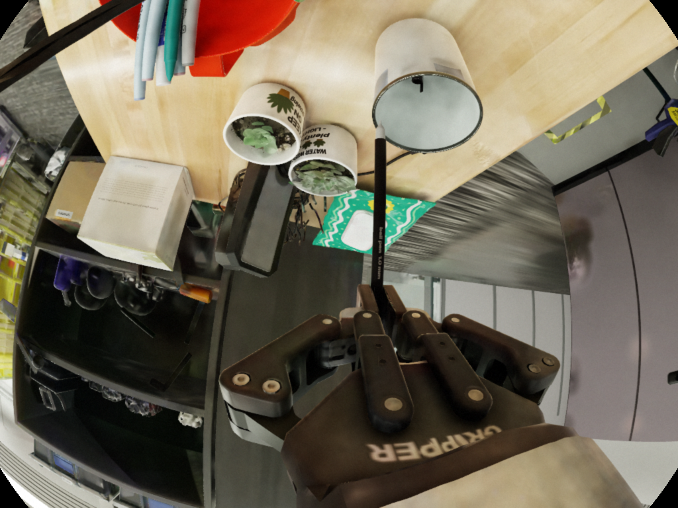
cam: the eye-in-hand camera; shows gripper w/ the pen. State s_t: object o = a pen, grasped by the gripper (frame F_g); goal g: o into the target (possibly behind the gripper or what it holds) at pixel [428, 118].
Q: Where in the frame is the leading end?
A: (380, 120)

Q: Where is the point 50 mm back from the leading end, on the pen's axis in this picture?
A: (380, 193)

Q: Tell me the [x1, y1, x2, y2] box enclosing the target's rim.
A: [374, 76, 480, 152]

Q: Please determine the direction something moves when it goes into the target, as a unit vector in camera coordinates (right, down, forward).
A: [0.09, -0.95, 0.31]

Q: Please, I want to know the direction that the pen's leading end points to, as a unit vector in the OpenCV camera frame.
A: [0.04, -1.00, 0.01]

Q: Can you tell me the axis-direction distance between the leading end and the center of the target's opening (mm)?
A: 2.7 mm

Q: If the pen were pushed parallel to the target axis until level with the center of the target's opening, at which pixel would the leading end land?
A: (380, 117)

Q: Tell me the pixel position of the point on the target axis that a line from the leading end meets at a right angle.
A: (428, 121)

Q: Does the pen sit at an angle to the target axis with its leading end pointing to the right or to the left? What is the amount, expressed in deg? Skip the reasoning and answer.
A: Right, 1°

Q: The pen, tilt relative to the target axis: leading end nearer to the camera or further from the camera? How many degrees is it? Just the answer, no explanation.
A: Nearer, 18°

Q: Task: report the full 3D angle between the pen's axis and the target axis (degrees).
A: 18°
